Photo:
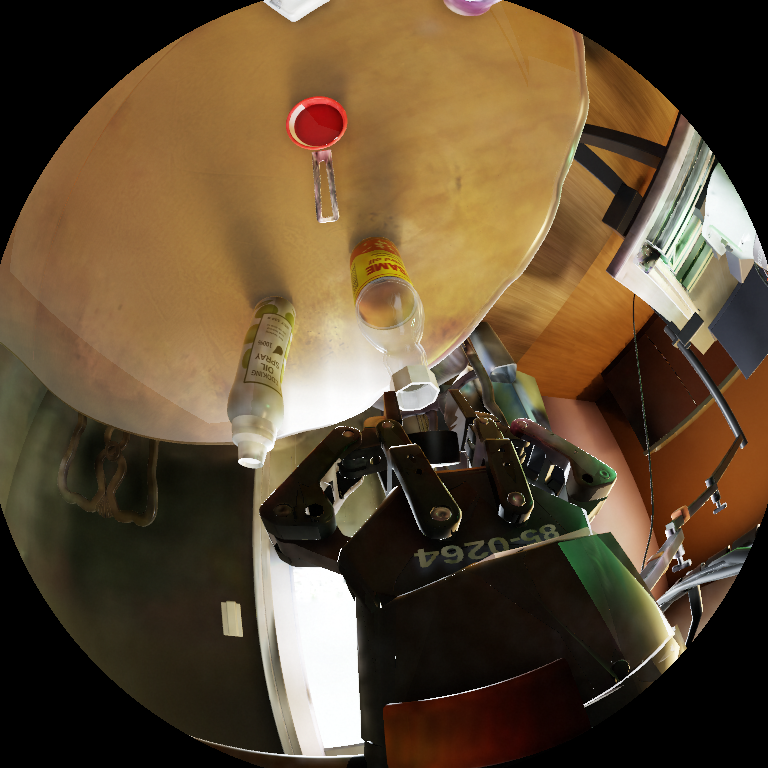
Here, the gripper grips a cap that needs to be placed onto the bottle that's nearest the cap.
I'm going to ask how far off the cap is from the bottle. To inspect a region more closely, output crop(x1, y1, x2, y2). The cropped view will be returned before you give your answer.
crop(360, 350, 480, 470)
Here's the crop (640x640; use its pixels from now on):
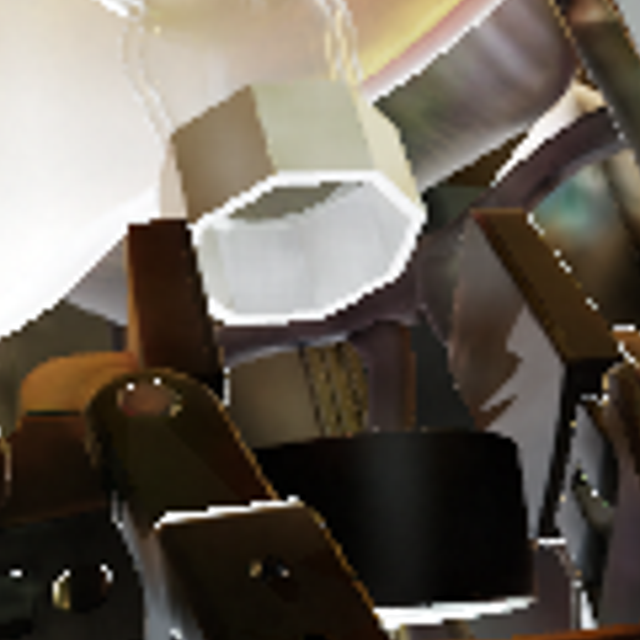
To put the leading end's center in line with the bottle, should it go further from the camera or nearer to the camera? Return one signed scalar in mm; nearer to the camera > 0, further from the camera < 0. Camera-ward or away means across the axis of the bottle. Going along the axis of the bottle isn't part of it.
-0.8
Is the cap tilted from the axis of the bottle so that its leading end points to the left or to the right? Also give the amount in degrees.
9° right
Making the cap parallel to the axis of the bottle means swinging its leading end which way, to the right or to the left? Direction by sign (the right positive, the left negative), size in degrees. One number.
-9
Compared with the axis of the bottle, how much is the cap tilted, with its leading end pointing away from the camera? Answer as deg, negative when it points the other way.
-17
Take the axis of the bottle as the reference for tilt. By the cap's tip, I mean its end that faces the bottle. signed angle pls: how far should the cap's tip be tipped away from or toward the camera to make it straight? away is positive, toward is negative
+17°
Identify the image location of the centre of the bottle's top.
(300, 251)
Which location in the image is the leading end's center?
(353, 460)
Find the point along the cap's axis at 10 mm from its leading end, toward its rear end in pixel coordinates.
(362, 554)
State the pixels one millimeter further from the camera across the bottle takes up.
4.9
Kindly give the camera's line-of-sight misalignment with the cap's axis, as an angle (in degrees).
81
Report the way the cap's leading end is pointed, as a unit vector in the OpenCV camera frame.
[-0.06, -0.93, 0.35]
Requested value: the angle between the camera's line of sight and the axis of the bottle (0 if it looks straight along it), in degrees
55
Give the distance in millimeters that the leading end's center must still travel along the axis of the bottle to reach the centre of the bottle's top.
28.2 mm
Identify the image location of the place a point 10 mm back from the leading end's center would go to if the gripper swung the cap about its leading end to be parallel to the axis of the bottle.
(375, 544)
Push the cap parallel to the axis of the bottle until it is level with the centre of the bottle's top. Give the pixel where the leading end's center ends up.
(296, 248)
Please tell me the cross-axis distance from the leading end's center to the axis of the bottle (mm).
0.9
